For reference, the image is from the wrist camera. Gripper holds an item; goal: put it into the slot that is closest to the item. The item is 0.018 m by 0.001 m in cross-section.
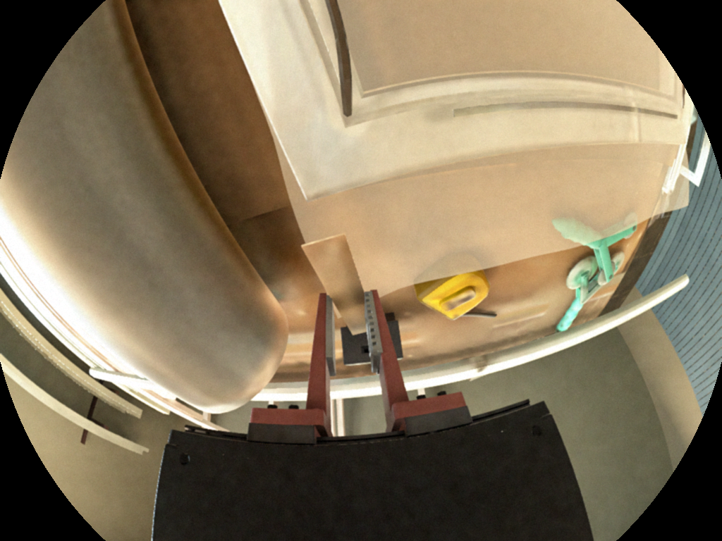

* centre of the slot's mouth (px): (374,348)
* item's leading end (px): (364,331)
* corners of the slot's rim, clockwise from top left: (360,346), (388,342), (389,350), (361,353)
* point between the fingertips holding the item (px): (349,304)
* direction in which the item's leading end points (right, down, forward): [0.17, 0.55, 0.82]
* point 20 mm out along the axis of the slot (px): (373,346)
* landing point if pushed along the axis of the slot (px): (367,336)

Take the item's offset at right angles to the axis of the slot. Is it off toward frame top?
Yes

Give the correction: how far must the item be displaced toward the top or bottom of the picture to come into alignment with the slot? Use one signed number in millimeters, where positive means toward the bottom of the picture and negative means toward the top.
+10 mm

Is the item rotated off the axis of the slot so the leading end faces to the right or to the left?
right

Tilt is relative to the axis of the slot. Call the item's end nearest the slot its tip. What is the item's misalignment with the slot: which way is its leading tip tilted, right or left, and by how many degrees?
Right, 4 degrees

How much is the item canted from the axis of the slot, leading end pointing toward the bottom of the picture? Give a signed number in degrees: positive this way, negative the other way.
12

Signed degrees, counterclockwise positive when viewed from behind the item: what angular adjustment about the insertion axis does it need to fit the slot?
-7

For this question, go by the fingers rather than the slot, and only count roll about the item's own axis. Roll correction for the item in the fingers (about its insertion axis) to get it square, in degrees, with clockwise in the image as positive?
7°

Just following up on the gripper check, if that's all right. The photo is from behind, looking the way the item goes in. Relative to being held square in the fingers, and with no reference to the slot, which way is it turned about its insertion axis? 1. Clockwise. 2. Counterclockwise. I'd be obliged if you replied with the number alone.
2
